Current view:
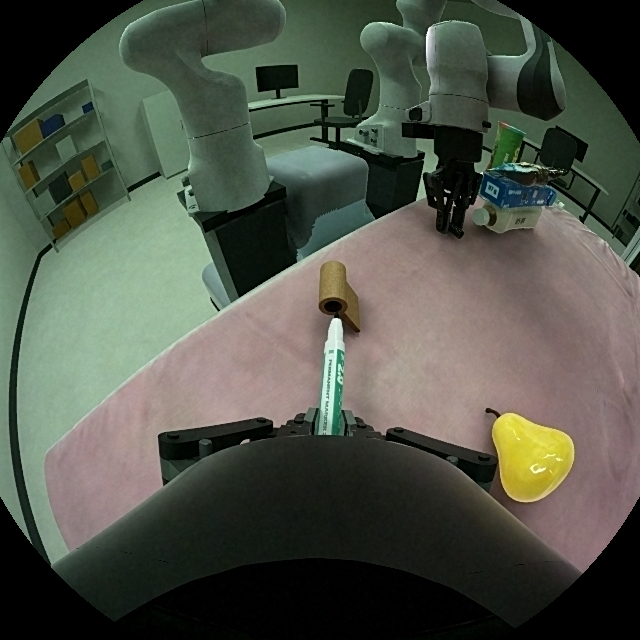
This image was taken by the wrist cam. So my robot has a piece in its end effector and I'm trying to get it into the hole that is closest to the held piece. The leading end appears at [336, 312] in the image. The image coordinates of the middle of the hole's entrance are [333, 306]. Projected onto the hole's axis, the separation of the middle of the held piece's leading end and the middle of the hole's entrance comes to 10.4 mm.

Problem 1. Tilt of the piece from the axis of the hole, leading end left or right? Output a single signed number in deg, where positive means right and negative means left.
3

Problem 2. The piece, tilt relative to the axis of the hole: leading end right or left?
right

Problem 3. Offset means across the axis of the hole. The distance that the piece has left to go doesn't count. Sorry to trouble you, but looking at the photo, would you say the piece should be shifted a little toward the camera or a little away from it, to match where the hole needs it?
away

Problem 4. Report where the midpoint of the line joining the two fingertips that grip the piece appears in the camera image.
[328, 426]

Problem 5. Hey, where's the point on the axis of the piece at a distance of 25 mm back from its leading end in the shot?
[335, 337]

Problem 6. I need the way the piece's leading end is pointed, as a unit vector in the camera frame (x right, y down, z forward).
[0.09, -0.81, 0.58]

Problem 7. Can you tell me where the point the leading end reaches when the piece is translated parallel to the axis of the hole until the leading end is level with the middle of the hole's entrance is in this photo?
[336, 302]
